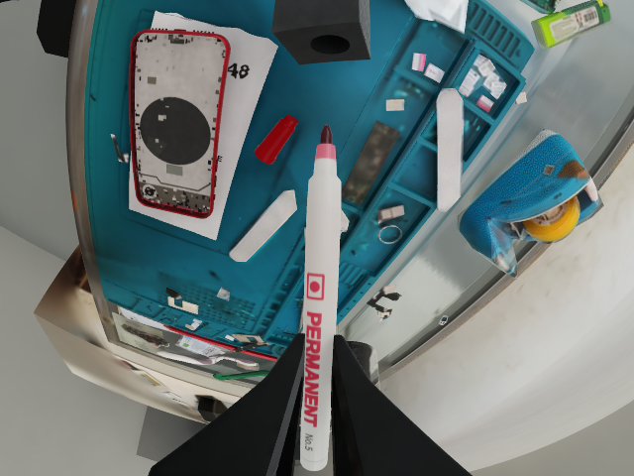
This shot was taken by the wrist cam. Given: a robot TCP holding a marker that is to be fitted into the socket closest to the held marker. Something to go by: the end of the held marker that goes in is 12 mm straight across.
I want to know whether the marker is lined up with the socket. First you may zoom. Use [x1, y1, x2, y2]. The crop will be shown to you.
[230, 0, 470, 240]
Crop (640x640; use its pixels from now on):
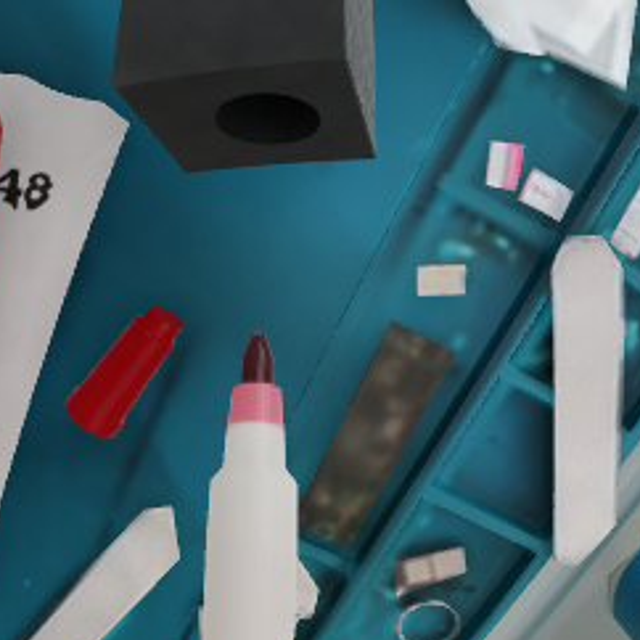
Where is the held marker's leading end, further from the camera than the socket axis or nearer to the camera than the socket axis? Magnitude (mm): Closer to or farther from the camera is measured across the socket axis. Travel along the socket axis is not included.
nearer, 0.2 mm
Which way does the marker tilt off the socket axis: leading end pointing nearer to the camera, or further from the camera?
further
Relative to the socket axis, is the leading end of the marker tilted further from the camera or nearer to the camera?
further
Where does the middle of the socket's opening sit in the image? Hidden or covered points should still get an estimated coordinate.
(267, 120)
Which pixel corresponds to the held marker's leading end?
(258, 332)
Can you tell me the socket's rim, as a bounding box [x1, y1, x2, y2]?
[214, 93, 321, 144]
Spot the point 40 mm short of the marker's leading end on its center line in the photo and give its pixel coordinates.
(248, 618)
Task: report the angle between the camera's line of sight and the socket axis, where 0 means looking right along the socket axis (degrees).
59.2°
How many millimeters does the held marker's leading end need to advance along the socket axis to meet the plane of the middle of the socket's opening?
35.0 mm
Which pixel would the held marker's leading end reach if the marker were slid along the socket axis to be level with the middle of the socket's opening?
(266, 119)
